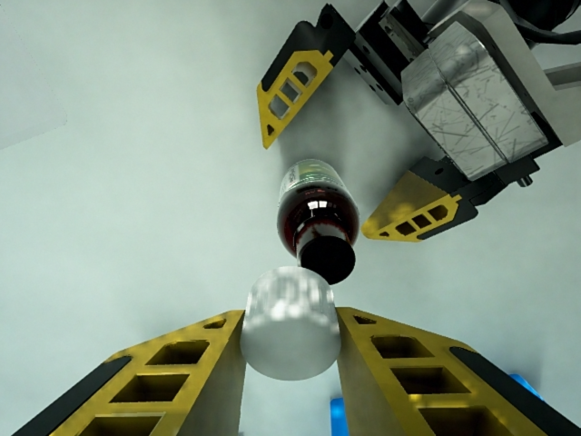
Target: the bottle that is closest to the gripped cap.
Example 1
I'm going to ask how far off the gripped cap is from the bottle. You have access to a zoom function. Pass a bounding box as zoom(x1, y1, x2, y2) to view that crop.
zoom(160, 190, 380, 410)
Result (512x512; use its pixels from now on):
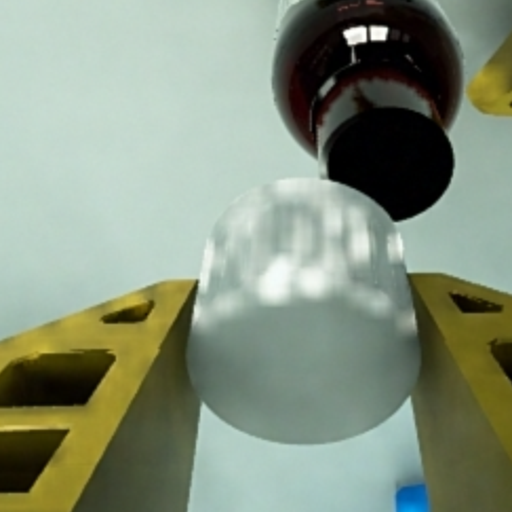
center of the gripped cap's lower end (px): (304, 259)
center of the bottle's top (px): (386, 167)
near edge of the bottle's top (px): (381, 106)
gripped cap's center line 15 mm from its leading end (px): (303, 340)
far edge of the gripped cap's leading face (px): (314, 330)
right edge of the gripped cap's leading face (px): (402, 250)
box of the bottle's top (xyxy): [318, 106, 454, 223]
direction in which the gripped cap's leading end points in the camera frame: [0.01, -0.42, 0.91]
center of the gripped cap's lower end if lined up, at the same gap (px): (405, 259)
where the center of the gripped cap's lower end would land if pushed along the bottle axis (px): (304, 167)
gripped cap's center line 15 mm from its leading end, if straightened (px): (303, 338)
